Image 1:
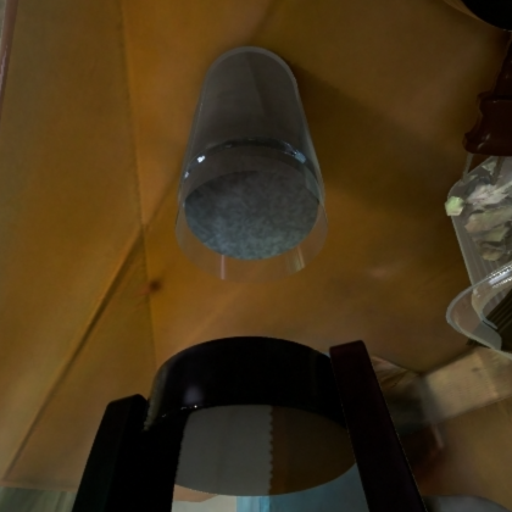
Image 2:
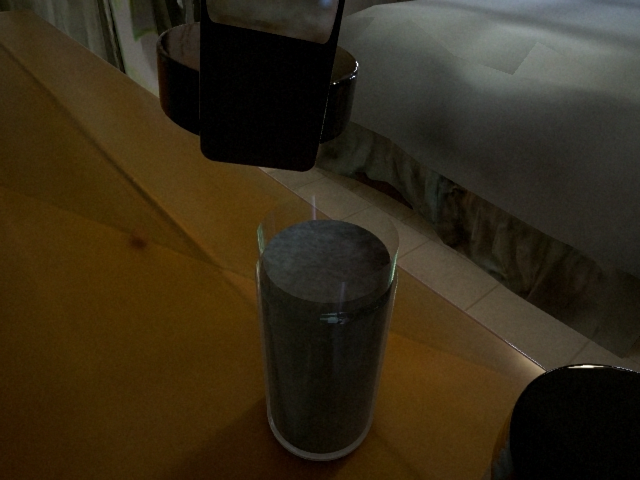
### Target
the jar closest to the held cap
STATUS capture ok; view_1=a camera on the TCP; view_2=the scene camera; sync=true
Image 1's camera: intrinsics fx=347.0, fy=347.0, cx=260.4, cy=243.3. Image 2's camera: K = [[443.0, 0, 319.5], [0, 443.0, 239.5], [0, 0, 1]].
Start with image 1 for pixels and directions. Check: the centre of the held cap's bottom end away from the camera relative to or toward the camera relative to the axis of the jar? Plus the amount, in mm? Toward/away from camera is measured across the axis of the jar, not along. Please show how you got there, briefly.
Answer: Image 1: leading end at (250, 396), jar at (251, 214)
Image 2: leading end at (258, 105), jar at (326, 256)
Let g be the gap along the axis, d the offset away from image 1's camera, and s the offset to the right in image 1
s ≈ -0.8 mm
In image 1 it looks 41.4 mm out along the axis: 0.64 g + 0.77 d = 41.4
In image 2 it looks -18.1 mm across the axis (right is positive): -0.97 d - 0.26 s = -18.1
Solving: g = 42.0 mm, d = 18.9 mm
So: away, 18.9 mm

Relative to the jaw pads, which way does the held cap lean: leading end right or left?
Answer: right

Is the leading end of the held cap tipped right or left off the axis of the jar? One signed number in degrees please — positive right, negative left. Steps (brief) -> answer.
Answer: Leading end at (250, 396)
10 mm back along its center line: (250, 443)
If it were straight, that would be at (251, 445)
The difference has a component of 1.2 px left
At about 4.84 px/mm, that's 1.2 / 4.84 = 0.2 mm
Its tail end leans asin(0.2 / 10) = 1° that way, so its leading end points right
So: 1

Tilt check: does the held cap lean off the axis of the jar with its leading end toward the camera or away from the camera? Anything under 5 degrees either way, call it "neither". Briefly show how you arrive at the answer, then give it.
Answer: If it were straight, the held cap would be seen about 68° from end-on
It's seen about 61° from end-on
Its tail end leans 68 - 61 = 7° toward the camera, so its leading end points away from the camera
So: away
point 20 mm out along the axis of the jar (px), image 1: (252, 269)
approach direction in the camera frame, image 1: [-0.03, -0.70, 0.71]
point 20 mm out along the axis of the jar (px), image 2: (329, 198)
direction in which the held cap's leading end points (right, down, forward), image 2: [-0.15, 0.77, 0.62]
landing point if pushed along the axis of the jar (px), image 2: (267, 241)
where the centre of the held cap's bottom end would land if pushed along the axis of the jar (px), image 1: (249, 261)
